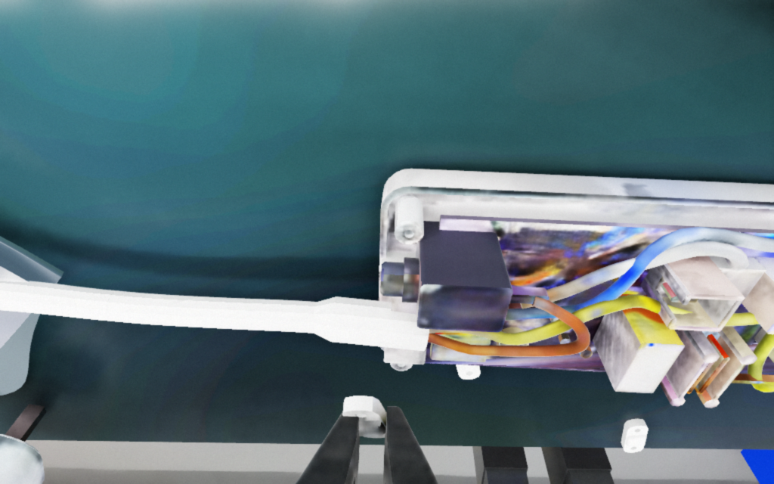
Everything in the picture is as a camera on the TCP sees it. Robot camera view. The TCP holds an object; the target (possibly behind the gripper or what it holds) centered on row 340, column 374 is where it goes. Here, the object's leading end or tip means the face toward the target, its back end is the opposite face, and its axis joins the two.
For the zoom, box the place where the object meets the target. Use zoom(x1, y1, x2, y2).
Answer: zoom(280, 284, 480, 484)
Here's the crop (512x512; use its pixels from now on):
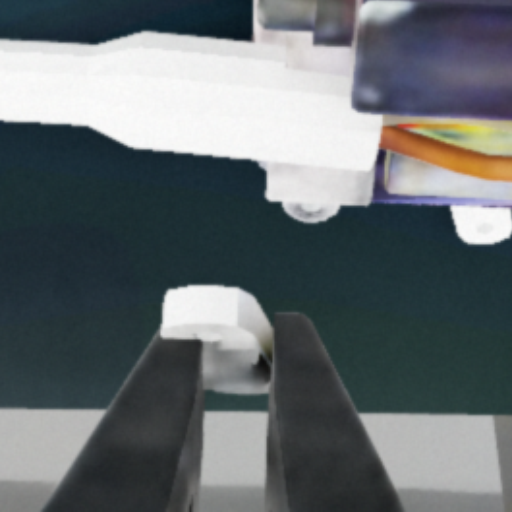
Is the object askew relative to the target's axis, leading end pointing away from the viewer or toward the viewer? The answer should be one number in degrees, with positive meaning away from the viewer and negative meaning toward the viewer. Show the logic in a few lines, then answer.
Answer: If it were straight, the object would be seen about 59° from end-on
It's seen about 73° from end-on
Its back end leans 73 - 59 = 14° away from the viewer, so its leading end points toward the viewer
Answer: -14
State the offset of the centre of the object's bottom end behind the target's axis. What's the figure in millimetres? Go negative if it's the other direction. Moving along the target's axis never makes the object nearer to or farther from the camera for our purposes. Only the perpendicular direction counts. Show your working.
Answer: Leading end at (228, 326), target at (241, 143)
Gap along the axis ≈ 17.6 mm
Pushed straight on, it lands at (240, 168)
Its miss has a component of 24.9 px away from the viewer
Scale that way ≈ 6.47 px/mm
Offset = 24.9 / 6.47 = 3.8 mm
Answer: 3.8
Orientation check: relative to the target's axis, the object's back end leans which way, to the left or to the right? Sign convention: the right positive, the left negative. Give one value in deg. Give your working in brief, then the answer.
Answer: Leading end at (228, 326)
10 mm back along its center line: (221, 449)
If it were straight, that would be at (219, 438)
The difference has a component of 2.4 px to the right
At about 12.03 px/mm, that's 2.4 / 12.03 = 0.2 mm
Its back end leans asin(0.2 / 10) = 1° that way, so its leading end points to the left
Answer: 1
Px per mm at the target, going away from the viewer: 6.6
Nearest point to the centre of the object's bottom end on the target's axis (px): (228, 301)
